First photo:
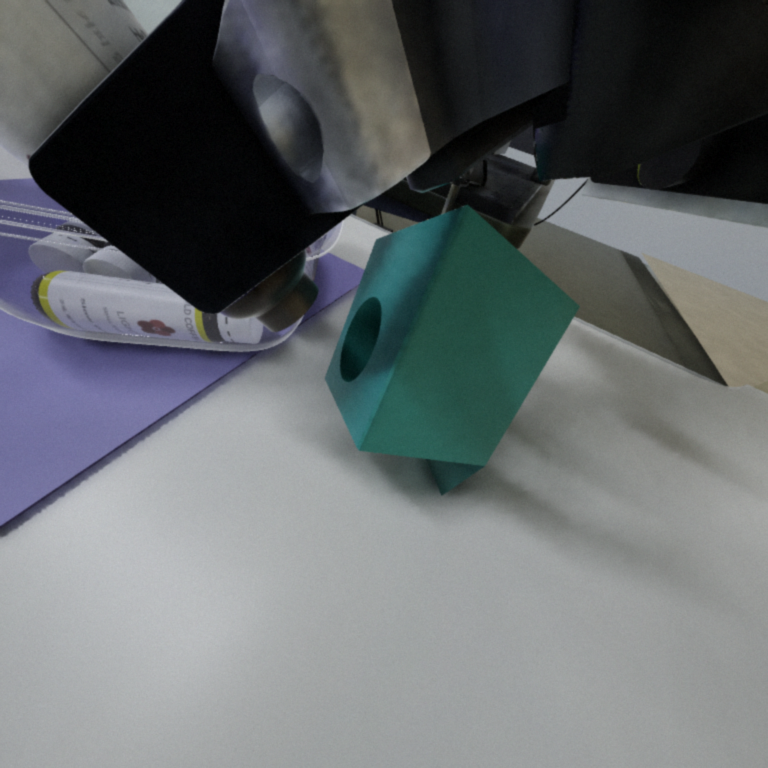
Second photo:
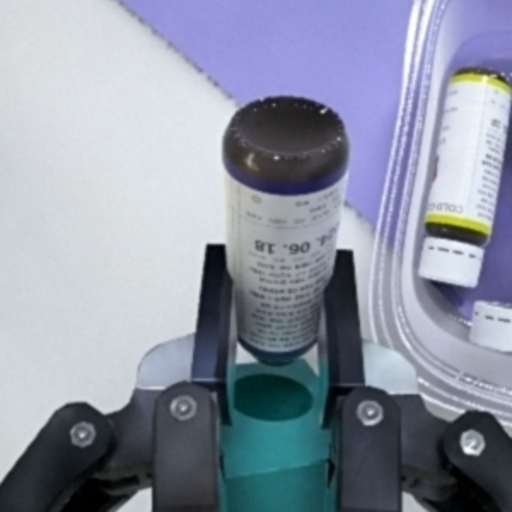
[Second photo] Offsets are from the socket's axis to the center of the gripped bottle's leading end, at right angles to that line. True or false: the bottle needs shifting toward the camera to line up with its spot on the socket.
False
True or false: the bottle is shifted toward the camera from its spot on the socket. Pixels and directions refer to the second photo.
True
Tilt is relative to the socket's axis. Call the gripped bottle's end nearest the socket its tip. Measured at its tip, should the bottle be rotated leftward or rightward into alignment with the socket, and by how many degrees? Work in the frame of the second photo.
Leftward, 2°
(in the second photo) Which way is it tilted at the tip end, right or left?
right
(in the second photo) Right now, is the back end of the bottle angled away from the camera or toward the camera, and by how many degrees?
Toward the camera, 29 degrees
